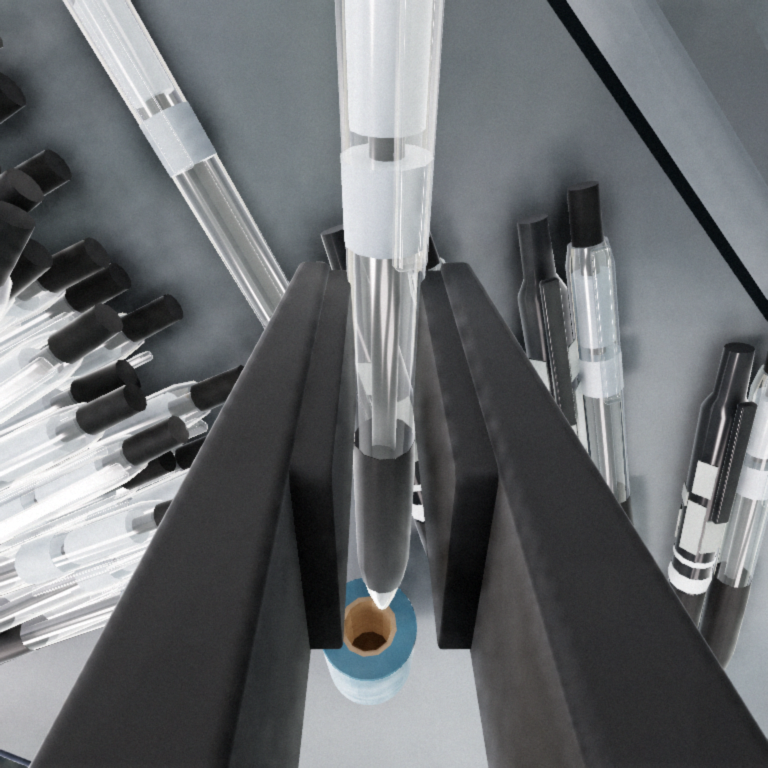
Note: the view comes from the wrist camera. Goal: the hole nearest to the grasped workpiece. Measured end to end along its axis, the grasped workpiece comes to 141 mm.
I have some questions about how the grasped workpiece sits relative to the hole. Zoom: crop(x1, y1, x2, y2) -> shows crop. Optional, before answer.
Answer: crop(250, 480, 460, 690)
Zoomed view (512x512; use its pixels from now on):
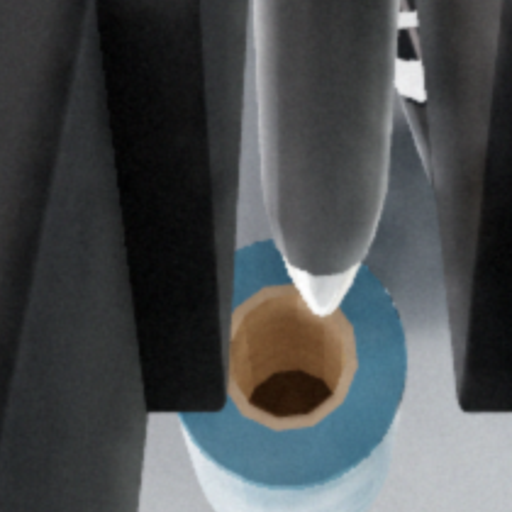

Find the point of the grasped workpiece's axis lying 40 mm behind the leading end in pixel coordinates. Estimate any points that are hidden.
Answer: (325, 49)

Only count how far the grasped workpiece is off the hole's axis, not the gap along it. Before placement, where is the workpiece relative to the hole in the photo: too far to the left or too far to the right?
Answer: It's too far to the right.

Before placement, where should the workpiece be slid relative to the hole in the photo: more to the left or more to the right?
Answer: It should be slid more to the left.

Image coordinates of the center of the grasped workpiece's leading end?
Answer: (322, 305)

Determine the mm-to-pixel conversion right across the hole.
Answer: 9.4

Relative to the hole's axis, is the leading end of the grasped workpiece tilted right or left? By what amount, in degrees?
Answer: Left, 1°

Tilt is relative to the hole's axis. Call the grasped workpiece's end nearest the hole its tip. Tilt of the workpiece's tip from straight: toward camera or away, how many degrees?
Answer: Toward, 10°

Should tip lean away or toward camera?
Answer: away

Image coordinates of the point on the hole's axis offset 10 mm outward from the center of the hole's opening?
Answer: (286, 324)

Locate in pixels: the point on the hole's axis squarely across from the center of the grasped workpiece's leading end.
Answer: (285, 306)

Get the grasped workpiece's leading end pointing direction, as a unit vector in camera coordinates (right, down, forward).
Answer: [-0.01, 0.77, 0.64]

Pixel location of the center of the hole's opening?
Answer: (287, 354)

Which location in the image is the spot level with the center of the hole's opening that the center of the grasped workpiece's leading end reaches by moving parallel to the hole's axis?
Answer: (322, 353)

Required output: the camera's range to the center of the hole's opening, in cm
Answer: 15.0 cm
